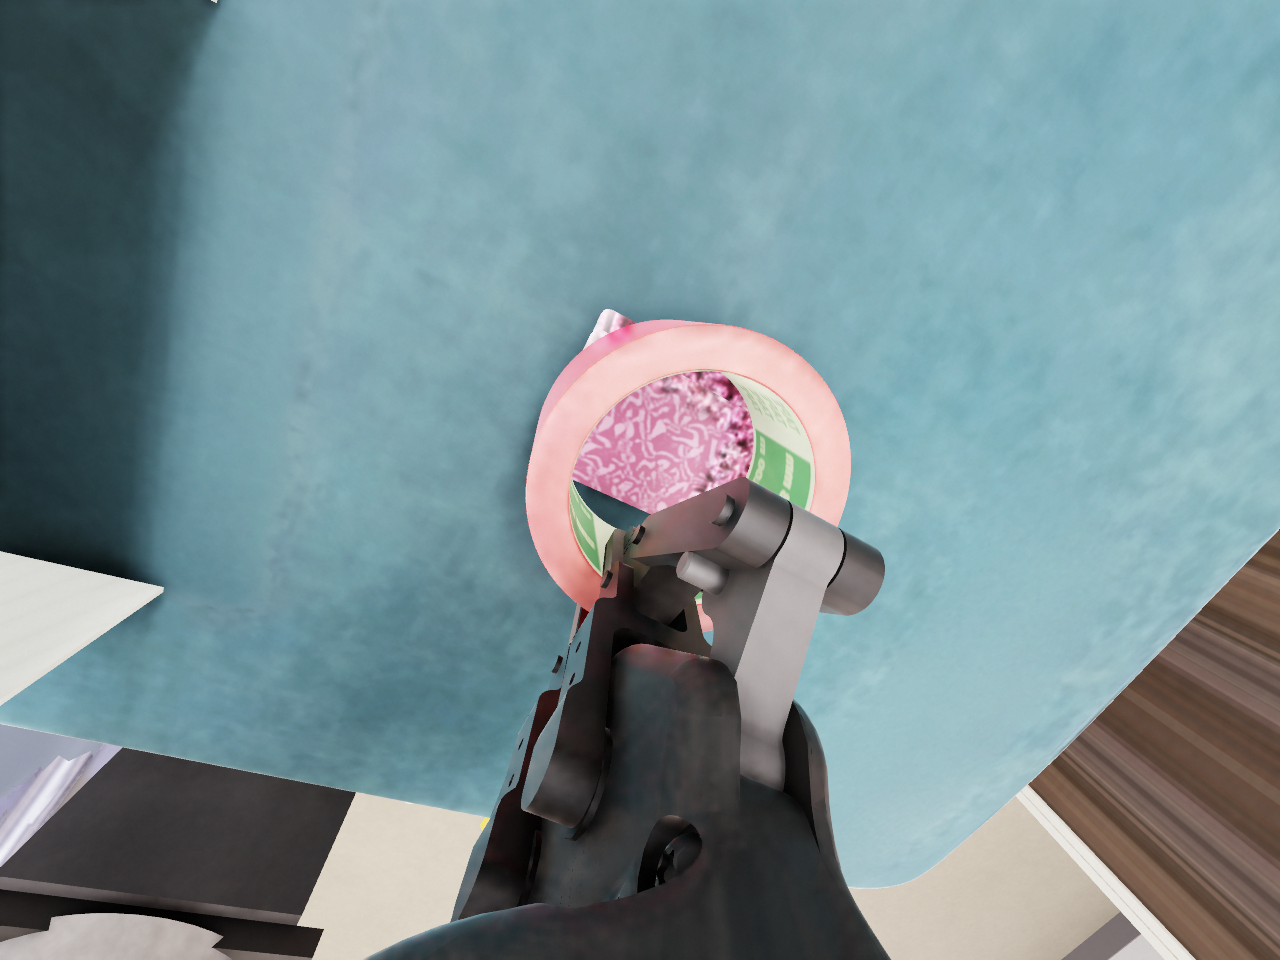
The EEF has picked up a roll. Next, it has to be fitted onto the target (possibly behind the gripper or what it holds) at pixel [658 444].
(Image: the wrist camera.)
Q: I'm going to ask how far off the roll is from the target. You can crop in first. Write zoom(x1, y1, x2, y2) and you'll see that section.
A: zoom(380, 240, 830, 690)
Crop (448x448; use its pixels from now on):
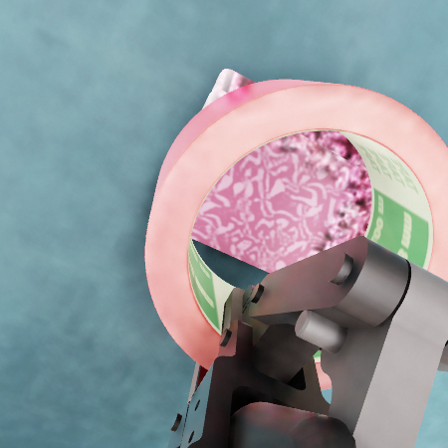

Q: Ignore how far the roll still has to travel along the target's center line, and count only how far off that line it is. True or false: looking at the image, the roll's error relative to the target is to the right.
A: True

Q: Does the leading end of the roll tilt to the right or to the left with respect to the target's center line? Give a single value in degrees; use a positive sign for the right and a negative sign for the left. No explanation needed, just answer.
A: -1

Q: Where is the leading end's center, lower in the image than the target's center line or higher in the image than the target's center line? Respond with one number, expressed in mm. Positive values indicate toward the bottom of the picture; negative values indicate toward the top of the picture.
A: 2.4

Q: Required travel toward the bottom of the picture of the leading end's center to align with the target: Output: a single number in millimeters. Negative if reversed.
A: -2.4

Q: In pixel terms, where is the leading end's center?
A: (282,211)

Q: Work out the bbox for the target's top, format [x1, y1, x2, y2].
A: [147, 83, 399, 299]

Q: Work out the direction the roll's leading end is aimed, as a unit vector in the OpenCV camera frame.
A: [-0.16, -0.35, 0.92]

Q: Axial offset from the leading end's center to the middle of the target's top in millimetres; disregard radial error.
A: 3.2 mm

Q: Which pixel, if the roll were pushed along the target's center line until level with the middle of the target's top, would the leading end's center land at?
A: (280,208)
